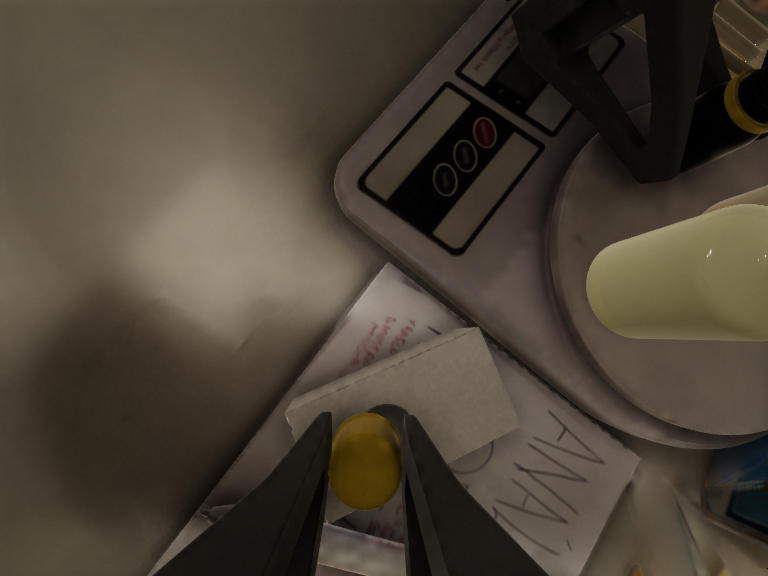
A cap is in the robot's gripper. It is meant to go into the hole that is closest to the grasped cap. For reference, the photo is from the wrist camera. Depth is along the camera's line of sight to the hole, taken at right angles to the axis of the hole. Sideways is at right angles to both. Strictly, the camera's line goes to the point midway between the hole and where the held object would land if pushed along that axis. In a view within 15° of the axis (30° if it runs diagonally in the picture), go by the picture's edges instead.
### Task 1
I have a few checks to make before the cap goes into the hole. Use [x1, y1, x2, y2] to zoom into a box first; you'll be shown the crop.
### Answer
[250, 340, 440, 530]
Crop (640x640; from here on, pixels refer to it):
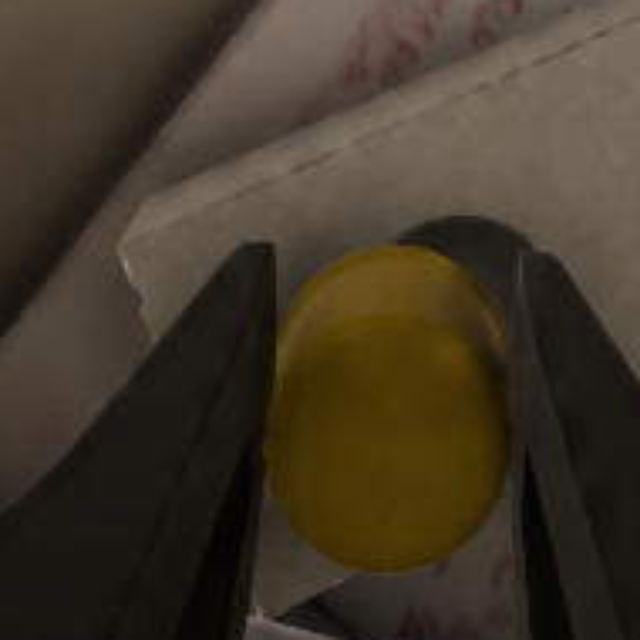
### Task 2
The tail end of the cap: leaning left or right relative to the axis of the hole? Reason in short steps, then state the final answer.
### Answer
Leading end at (393, 367)
10 mm back along its center line: (390, 405)
If it were straight, that would be at (404, 404)
The difference has a component of 13.3 px left
At about 12.27 px/mm, that's 13.3 / 12.27 = 1.1 mm
Its tail end leans asin(1.1 / 10) = 6° that way, so its leading end points right
=> Left
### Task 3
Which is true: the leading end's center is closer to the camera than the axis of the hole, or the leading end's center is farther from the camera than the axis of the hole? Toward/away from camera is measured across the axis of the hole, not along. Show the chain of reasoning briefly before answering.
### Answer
Leading end at (393, 367), hole at (459, 330)
Gap along the axis ≈ 13.6 mm
Pushed straight in, it lands at (381, 327)
Its miss has a component of 37.4 px closer to the camera
Scale that way ≈ 9.93 px/mm
Offset = 37.4 / 9.93 = 3.8 mm
=> Closer
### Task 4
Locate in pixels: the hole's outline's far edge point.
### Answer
(503, 437)
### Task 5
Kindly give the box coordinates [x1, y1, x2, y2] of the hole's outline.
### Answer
[348, 215, 568, 449]
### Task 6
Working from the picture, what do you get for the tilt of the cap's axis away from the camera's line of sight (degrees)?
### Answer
17°
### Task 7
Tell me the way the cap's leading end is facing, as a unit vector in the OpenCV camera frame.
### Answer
[-0.02, 0.12, 0.99]
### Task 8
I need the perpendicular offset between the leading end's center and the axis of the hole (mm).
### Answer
8.1 mm
